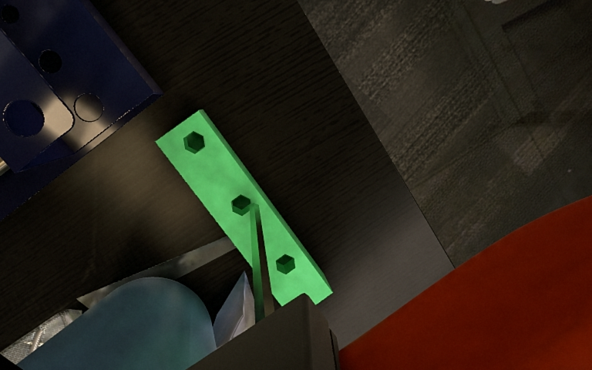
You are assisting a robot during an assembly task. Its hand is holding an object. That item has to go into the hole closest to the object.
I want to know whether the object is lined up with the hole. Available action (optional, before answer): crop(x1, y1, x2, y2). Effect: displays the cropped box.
crop(190, 150, 290, 250)
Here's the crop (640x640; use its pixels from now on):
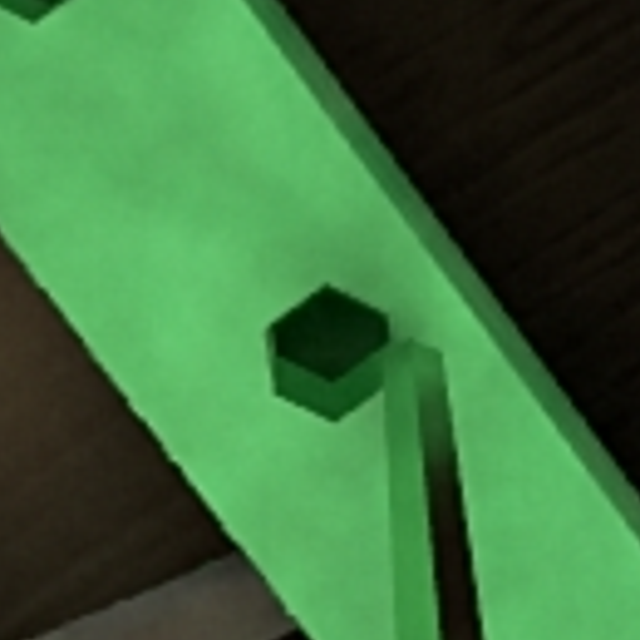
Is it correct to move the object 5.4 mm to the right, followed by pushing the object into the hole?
Not yet. That move goes the wrong way. Tilt the object's back end 2 degrees toward the bottom of the picture, pivoting on its leading end. Move the object 5.4 mm to the left. Then slide it straight in.
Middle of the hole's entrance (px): (330, 354)
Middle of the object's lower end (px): (413, 370)
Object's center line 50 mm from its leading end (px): (470, 536)
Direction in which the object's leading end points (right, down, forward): [-0.14, -0.12, 0.98]
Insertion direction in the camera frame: [-0.11, -0.16, 0.98]
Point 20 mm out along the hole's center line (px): (332, 422)
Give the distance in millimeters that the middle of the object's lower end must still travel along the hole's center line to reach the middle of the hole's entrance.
Unclear when looking along the axis: roughly 0 to 4 mm. A look from the side would help.
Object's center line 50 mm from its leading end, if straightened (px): (444, 577)
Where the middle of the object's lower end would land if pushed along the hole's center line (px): (412, 369)
